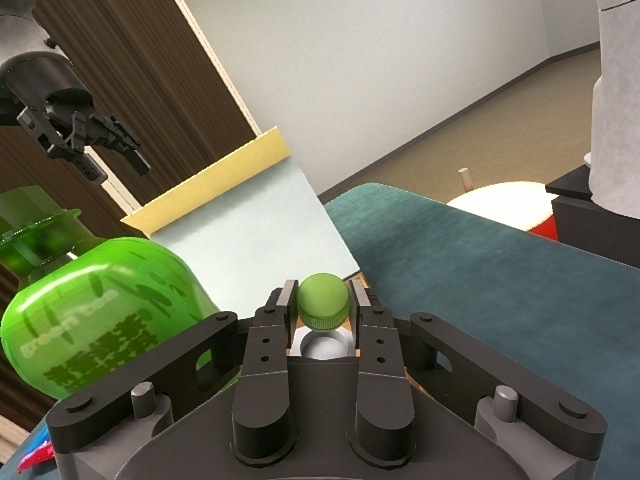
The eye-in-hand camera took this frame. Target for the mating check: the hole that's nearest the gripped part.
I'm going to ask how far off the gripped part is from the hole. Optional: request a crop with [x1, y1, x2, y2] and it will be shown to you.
[260, 260, 400, 400]
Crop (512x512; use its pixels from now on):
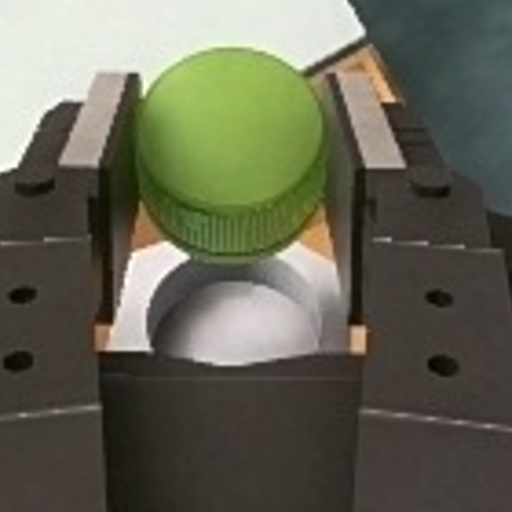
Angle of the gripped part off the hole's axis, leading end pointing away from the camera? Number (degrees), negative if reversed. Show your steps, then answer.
Leading end at (231, 174)
10 mm back along its center line: (231, 143)
If it were straight, that would be at (230, 127)
The difference has a component of 13.0 px nearer to the camera
At about 4.41 px/mm, that's 13.0 / 4.41 = 2.9 mm
Its rear end leans asin(2.9 / 10) = 17° that way, so its leading end points further from the camera
Answer: +17
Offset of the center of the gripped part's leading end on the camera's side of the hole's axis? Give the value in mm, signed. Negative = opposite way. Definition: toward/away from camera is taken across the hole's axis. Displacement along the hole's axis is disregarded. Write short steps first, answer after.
Leading end at (231, 174), hole at (233, 316)
Gap along the axis ≈ 32.0 mm
Pushed straight in, it lands at (234, 307)
Its miss has a component of 9.2 px further from the camera
Scale that way ≈ 4.75 px/mm
Offset = 9.2 / 4.75 = 1.9 mm
Answer: -1.9
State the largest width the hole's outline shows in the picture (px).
176 px
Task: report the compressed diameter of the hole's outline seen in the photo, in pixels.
148 px
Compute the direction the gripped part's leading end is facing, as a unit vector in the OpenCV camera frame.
[0.02, 0.68, 0.73]
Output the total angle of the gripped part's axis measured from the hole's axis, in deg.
17 deg
